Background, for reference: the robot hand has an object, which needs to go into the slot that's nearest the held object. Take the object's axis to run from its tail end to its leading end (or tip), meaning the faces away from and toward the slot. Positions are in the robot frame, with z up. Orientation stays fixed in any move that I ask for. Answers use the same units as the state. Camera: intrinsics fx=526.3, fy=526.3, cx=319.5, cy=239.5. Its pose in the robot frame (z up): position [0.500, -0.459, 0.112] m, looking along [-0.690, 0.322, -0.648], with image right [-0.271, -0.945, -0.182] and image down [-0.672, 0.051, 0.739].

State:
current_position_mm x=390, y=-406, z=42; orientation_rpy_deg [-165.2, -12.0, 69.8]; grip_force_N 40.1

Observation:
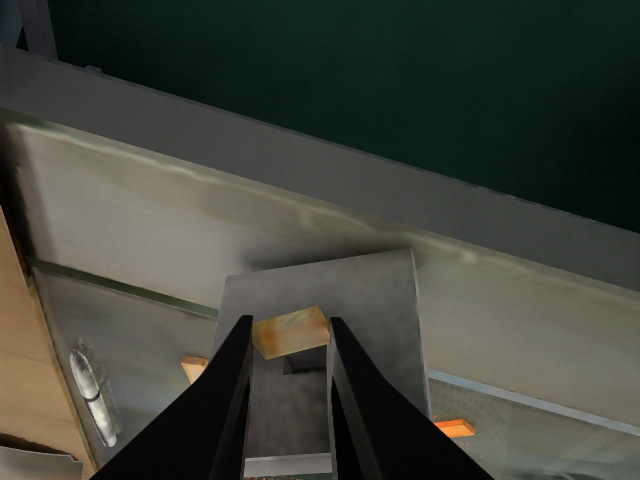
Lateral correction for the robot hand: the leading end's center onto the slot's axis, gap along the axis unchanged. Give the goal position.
x=390, y=-408, z=40

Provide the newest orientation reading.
[-165.2, -12.0, 69.8]
